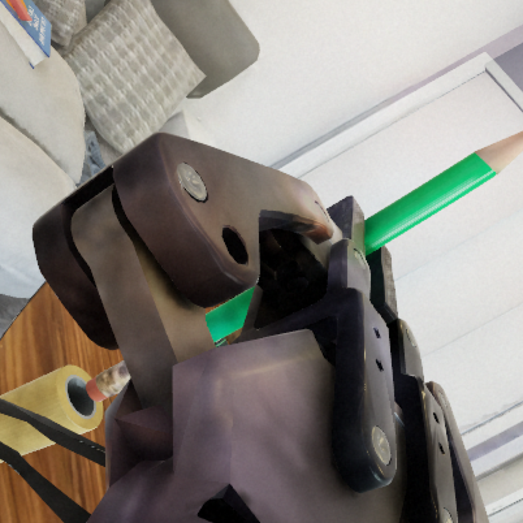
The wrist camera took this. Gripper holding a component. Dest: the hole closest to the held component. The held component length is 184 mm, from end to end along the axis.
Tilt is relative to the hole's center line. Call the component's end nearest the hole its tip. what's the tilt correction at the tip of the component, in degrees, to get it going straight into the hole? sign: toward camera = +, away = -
+3.3°

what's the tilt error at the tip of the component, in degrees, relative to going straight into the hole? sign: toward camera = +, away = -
-3.3°

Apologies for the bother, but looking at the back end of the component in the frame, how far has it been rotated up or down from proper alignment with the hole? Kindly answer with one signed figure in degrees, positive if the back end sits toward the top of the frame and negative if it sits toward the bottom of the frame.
+4.3°
